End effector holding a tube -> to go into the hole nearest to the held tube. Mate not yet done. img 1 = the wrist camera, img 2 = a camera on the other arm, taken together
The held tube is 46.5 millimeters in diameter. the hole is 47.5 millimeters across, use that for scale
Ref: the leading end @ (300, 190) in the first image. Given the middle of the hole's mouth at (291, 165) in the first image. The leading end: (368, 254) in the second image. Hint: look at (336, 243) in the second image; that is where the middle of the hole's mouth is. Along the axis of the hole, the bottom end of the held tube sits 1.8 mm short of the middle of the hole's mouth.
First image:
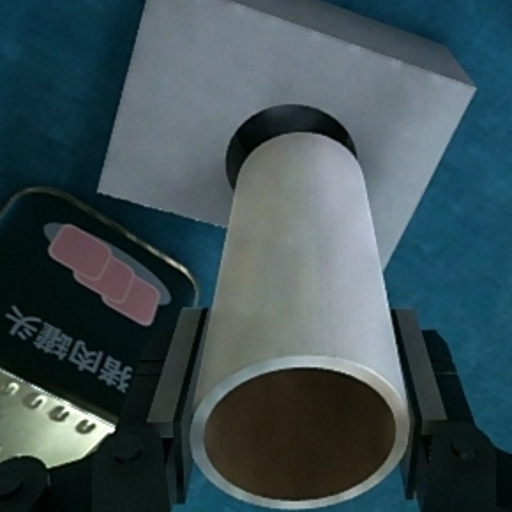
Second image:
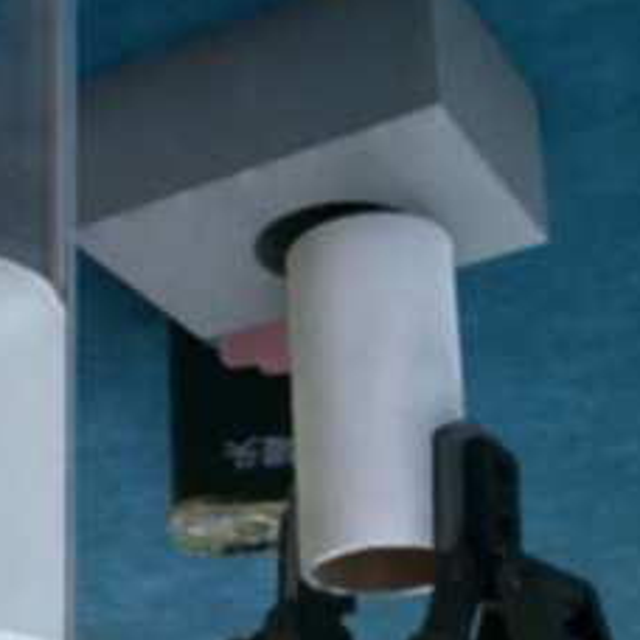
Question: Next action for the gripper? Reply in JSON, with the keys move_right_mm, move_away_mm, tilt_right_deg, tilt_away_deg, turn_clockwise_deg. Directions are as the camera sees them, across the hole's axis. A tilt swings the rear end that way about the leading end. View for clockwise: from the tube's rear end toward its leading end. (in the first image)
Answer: {"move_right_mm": -3.4, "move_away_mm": -9.3, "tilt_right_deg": 0, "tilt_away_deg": 0, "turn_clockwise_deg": 0}
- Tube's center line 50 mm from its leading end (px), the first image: (300, 285)
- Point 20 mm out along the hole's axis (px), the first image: (290, 195)
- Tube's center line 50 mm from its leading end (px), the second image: (377, 413)
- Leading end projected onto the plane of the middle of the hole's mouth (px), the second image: (367, 248)
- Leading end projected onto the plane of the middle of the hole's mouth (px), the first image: (300, 187)

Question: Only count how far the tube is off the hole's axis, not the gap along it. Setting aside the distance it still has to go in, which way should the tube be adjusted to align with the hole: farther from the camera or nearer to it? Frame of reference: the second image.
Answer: Nearer

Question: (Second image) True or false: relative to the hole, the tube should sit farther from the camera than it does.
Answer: False
